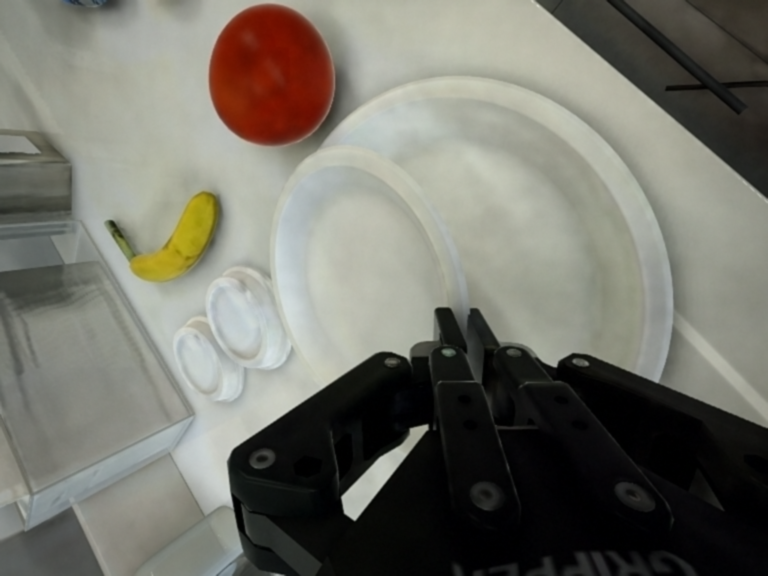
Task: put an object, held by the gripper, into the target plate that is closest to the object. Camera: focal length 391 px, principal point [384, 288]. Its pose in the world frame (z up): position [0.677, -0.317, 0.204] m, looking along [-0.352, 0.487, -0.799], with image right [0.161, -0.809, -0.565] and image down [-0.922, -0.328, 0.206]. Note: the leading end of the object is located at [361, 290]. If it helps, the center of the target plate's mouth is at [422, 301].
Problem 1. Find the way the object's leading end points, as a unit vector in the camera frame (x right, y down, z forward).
[0.68, -0.23, 0.70]
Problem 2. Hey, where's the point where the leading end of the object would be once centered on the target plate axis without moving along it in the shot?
[405, 310]
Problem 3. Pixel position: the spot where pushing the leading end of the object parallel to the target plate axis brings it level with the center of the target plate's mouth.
[380, 283]
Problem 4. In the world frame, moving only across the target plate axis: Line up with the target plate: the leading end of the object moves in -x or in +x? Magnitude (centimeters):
-x, 0.08 cm
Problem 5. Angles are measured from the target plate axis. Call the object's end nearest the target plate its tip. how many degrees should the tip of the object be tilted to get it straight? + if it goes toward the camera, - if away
-9°
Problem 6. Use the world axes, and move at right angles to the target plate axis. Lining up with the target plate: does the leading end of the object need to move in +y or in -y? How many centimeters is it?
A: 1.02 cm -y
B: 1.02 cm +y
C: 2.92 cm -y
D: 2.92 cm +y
C
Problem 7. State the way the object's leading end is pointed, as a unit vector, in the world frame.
[0.07, -0.14, -0.99]
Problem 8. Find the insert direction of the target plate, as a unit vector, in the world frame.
[0.00, 0.00, -1.00]
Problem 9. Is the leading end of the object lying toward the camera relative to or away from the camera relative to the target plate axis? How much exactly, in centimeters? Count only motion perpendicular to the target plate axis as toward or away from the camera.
Away, 2.24 cm
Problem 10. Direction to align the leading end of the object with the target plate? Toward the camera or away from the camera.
Toward
